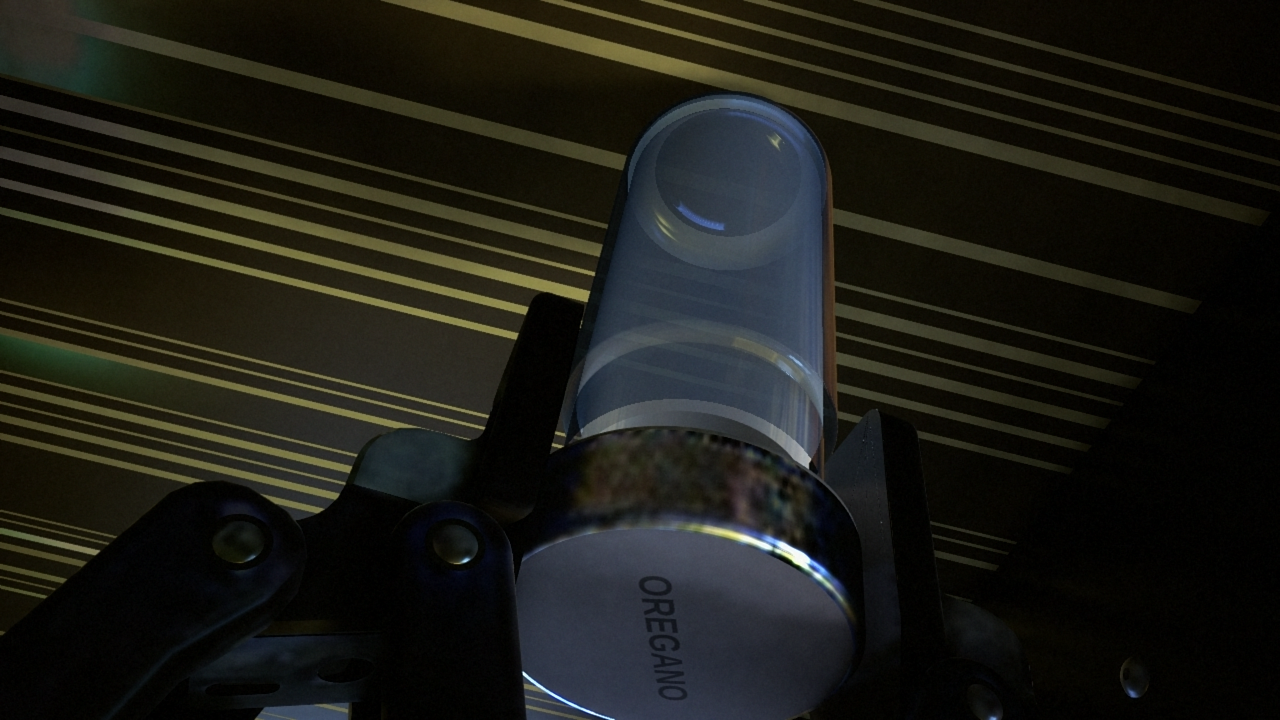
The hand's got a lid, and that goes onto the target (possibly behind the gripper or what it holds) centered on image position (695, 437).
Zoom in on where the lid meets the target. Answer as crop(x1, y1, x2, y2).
crop(400, 70, 1040, 710)
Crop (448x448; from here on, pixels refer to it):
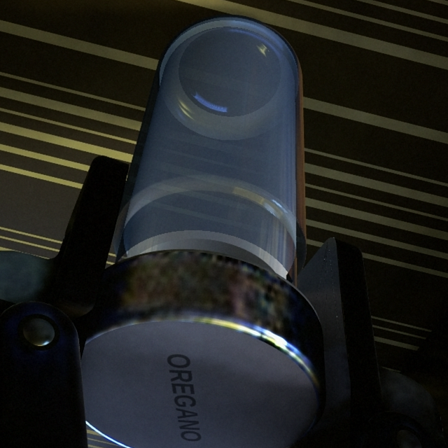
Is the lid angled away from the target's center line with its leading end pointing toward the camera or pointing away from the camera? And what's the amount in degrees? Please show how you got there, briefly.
If it were straight, the lid would be seen about 52° from end-on
It's seen about 53° from end-on
Its back end leans 53 - 52 = 1° away from the camera, so its leading end points toward the camera
=> Toward, 1 deg
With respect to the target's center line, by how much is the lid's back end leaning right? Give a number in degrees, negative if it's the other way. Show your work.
Leading end at (196, 333)
10 mm back along its center line: (191, 381)
If it were straight, that would be at (190, 381)
The difference has a component of 0.4 px right
At about 5.92 px/mm, that's 0.4 / 5.92 = 0.1 mm
Its back end leans asin(0.1 / 10) = 1° that way, so its leading end points left
=> +1
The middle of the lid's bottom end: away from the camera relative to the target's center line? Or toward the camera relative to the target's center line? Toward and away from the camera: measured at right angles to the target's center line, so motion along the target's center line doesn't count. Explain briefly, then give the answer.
Leading end at (196, 333), target at (207, 257)
Gap along the axis ≈ 30.4 mm
Pushed straight on, it lands at (210, 219)
Its miss has a component of 37.8 px toward the camera
Scale that way ≈ 3.28 px/mm
Offset = 37.8 / 3.28 = 11.5 mm
=> Toward
